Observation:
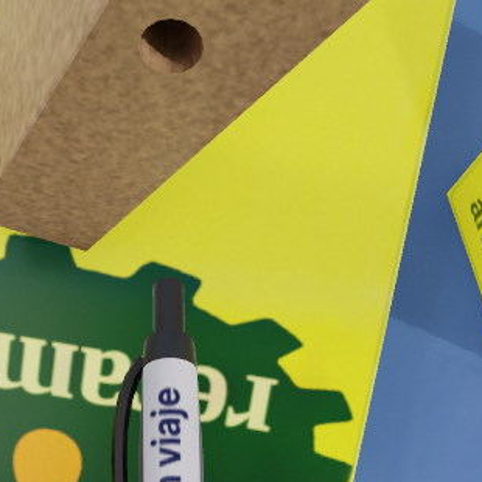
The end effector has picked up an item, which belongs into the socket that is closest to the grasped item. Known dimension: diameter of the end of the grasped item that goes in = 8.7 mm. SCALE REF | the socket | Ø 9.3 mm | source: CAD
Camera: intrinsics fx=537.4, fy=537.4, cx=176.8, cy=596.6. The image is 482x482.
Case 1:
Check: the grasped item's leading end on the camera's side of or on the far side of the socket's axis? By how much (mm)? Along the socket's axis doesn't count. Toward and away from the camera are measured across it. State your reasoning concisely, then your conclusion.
Leading end at (168, 287), socket at (171, 47)
Gap along the axis ≈ 28.8 mm
Pushed straight in, it lands at (168, 93)
Its miss has a component of 45.8 px away from the camera
Scale that way ≈ 5.2 px/mm
Offset = 45.8 / 5.2 = 8.8 mm
So: 8.8 mm to the far side

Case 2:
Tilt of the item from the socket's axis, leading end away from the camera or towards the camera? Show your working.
If it were straight, the item would be seen about 70° from end-on
It's seen about 56° from end-on
Its back end leans 70 - 56 = 14° towards the camera, so its leading end points away from the camera
So: away

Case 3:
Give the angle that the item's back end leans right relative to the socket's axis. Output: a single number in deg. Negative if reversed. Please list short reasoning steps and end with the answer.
Leading end at (168, 287)
30 mm back along its center line: (170, 459)
If it were straight, that would be at (168, 468)
The difference has a component of 2.1 px right
At about 5.79 px/mm, that's 2.1 / 5.79 = 0.4 mm
Its back end leans asin(0.4 / 30) = 1° that way, so its leading end points left
So: 1

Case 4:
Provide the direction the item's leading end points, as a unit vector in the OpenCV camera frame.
[-0.01, -1.00, 0.08]

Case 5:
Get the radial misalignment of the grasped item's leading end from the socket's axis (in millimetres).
8.8
